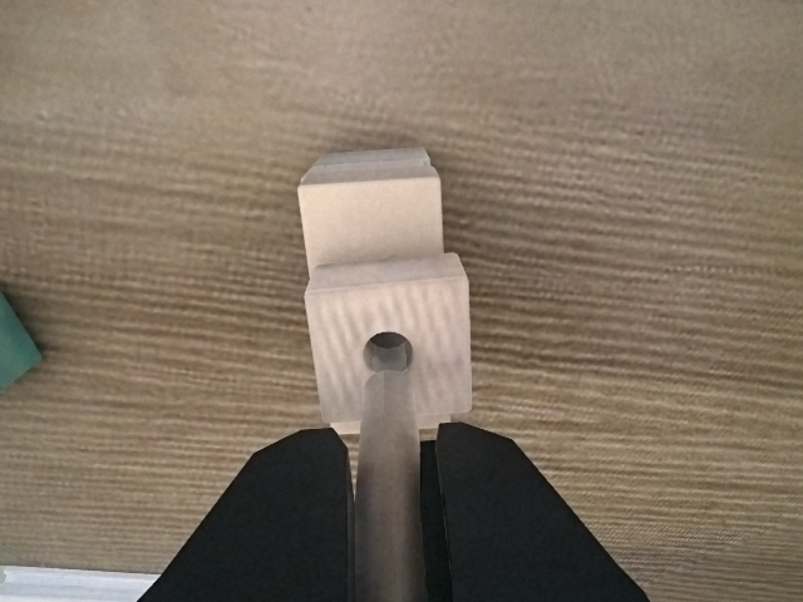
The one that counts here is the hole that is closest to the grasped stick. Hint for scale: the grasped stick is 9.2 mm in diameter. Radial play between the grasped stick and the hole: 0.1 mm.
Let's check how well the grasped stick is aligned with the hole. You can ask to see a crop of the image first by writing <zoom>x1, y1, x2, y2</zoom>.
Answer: <zoom>270, 270, 510, 510</zoom>
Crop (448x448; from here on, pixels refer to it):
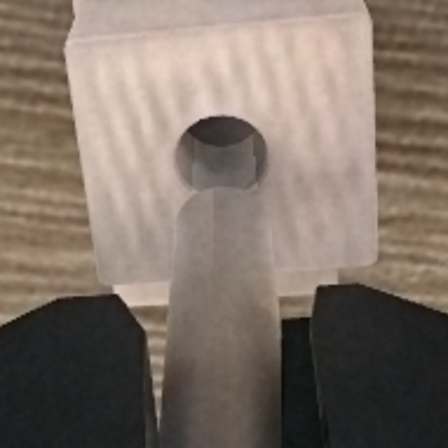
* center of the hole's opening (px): (221, 160)
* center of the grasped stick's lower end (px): (222, 227)
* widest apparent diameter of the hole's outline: 94 px
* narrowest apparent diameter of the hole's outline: 83 px
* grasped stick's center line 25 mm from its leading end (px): (224, 403)
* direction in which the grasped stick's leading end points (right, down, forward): [-0.02, -0.37, 0.93]
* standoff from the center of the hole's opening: 9 mm
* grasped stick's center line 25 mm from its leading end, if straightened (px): (223, 402)
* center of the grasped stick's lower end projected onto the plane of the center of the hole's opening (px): (222, 181)

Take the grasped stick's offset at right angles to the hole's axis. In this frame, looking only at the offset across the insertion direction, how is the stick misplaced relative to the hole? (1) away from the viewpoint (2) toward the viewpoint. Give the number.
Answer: 1
